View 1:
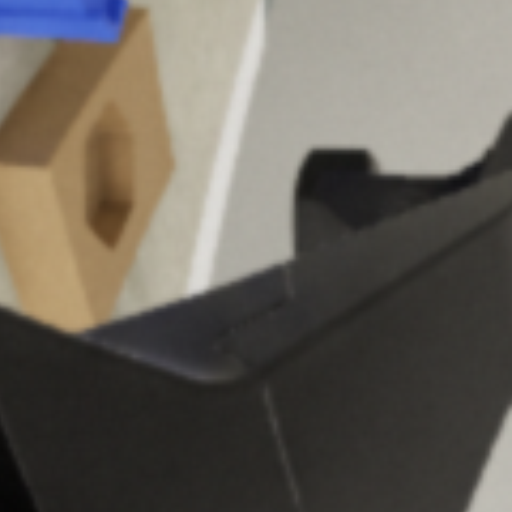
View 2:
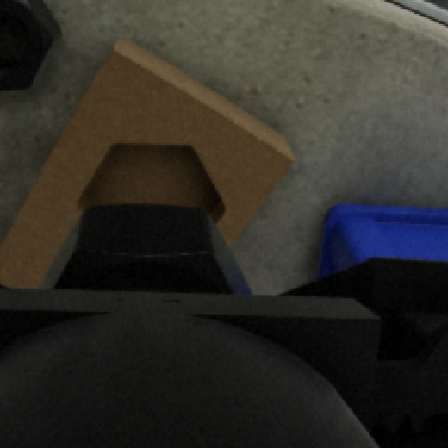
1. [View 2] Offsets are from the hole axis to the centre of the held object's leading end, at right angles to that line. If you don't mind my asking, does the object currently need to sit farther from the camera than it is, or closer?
farther
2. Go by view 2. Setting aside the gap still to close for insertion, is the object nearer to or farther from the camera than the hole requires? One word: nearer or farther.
nearer
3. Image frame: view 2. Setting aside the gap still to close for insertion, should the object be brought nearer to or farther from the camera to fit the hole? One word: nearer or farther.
farther
